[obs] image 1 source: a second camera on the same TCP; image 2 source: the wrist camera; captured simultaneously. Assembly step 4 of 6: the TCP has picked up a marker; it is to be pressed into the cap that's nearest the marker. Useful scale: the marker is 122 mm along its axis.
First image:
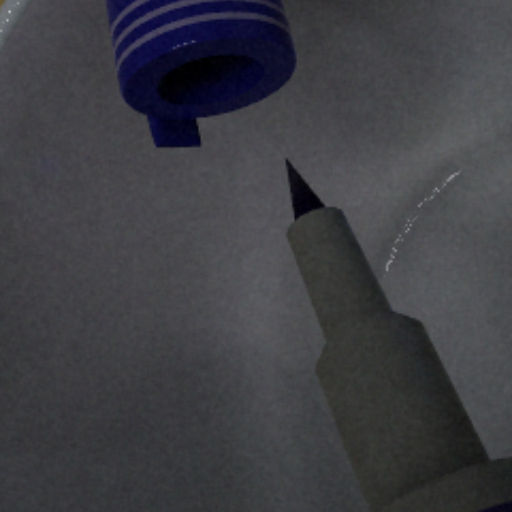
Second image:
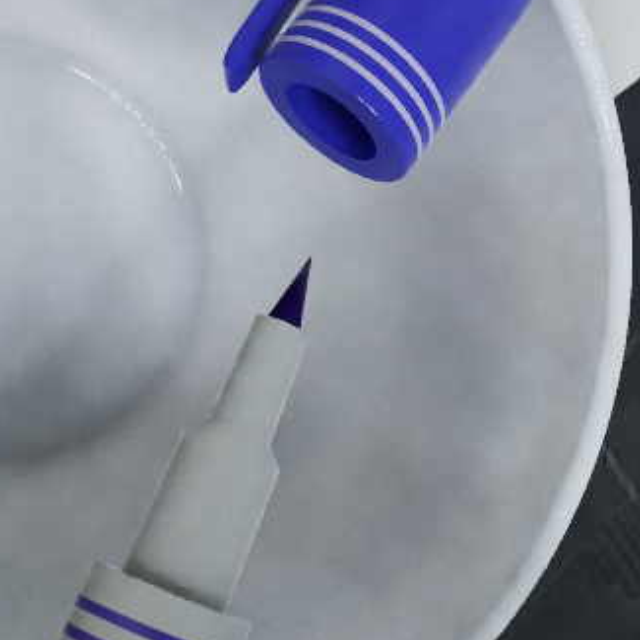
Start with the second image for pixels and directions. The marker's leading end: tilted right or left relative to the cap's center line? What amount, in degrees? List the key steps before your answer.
Leading end at x=312, y=253
30 mm back along its center line: x=194, y=540
If it were straight, that would be at x=124, y=501
The difference has a component of 79.5 px right
At about 10.71 px/mm, that's 79.5 / 10.71 = 7.4 mm
Its back end leans asin(7.4 / 30) = 14° that way, so its leading end points left
=> Left, 14°
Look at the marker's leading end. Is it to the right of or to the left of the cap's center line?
Right
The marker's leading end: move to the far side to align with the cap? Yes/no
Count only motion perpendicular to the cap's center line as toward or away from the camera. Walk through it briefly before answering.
The second image: leading end at x=312, y=253, cap at x=330, y=122
The first image: leading end at x=285, y=156, cap at x=210, y=80
Let g be the gap along the axis, d the offset away from the second image's camera, and s the offset to the right in the second image
s ≈ 6.4 mm
In the second image it looks 11.0 mm out along the axis: 0.93 g + 0.36 d - 0.01 s = 11.0
In the first image it looks 5.3 mm across the axis (right is positive): 0.78 d + 0.63 s = 5.3
Solving: g = 11.3 mm, d = 1.6 mm
=> No
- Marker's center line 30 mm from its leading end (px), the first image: x=413, y=447
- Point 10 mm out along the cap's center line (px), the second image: x=270, y=199
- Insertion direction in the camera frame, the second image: [0.59, -0.78, 0.21]
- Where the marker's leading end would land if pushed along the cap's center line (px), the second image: x=378, y=167
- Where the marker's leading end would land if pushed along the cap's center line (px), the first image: x=260, y=52
